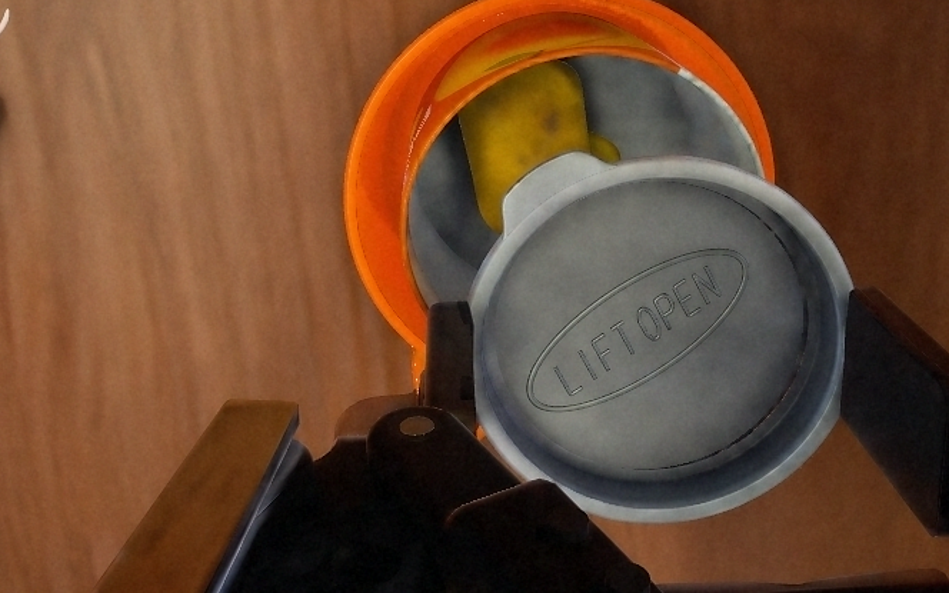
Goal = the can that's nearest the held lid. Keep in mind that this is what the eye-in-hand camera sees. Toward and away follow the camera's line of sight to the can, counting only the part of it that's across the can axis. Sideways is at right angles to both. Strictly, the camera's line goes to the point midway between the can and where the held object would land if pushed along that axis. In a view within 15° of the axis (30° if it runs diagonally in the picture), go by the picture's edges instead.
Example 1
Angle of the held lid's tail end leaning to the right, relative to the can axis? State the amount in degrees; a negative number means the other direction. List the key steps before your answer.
Leading end at (649, 327)
10 mm back along its center line: (661, 353)
If it were straight, that would be at (662, 353)
The difference has a component of 0.8 px to the left
At about 6.07 px/mm, that's 0.8 / 6.07 = 0.1 mm
Its tail end leans asin(0.1 / 10) = 1° that way, so its leading end points to the right
Answer: -1
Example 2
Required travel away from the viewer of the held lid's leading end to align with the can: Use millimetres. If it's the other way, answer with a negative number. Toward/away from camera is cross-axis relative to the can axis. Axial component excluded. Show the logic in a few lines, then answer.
Leading end at (649, 327), can at (585, 229)
Gap along the axis ≈ 2.0 mm
Pushed straight in, it lands at (646, 322)
Its miss has a component of 110.2 px away from the viewer
Scale that way ≈ 5.31 px/mm
Offset = 110.2 / 5.31 = 20.8 mm
Answer: -20.8
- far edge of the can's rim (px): (657, 375)
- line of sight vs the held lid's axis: 27 degrees
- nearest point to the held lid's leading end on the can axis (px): (587, 233)
